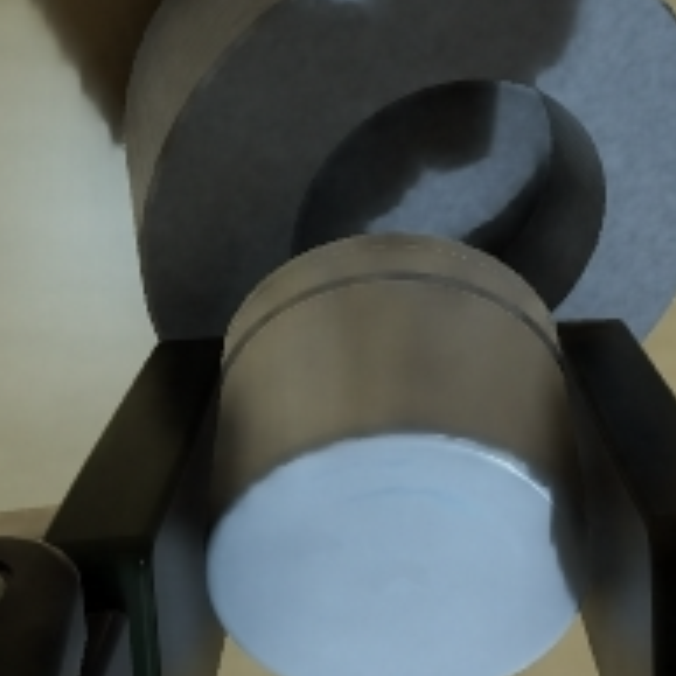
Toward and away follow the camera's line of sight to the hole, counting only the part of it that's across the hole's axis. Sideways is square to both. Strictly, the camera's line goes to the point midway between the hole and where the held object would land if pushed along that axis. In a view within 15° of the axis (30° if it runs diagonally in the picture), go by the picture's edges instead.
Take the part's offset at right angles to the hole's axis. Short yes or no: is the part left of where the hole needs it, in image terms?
Yes

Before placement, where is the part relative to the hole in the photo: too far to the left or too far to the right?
It's too far to the left.

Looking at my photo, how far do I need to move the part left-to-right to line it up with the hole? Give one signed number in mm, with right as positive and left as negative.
+13 mm

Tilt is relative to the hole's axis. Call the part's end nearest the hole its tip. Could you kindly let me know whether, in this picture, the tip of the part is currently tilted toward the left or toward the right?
The tip is tilted toward the right.

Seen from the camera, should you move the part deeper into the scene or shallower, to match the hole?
Shallower
